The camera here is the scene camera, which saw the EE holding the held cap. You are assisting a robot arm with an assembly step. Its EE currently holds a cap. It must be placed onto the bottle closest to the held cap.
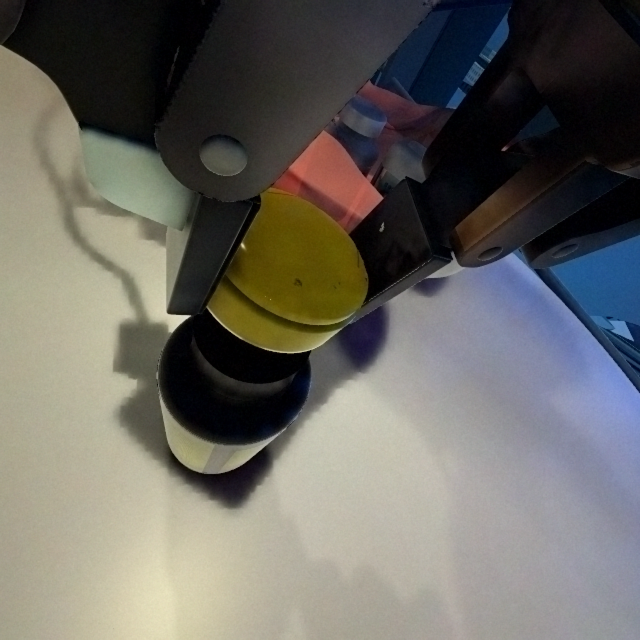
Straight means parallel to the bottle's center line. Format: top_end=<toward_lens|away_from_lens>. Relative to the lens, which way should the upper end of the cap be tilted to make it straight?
top_end=toward_lens
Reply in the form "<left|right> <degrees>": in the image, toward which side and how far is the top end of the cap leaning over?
right 7
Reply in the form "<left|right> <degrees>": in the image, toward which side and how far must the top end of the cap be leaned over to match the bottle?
left 7
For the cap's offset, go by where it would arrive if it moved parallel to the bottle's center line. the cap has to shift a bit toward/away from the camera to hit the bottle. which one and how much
toward, 9 mm
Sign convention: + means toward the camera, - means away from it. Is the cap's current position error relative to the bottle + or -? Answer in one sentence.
The error is -.
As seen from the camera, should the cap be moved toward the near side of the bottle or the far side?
near
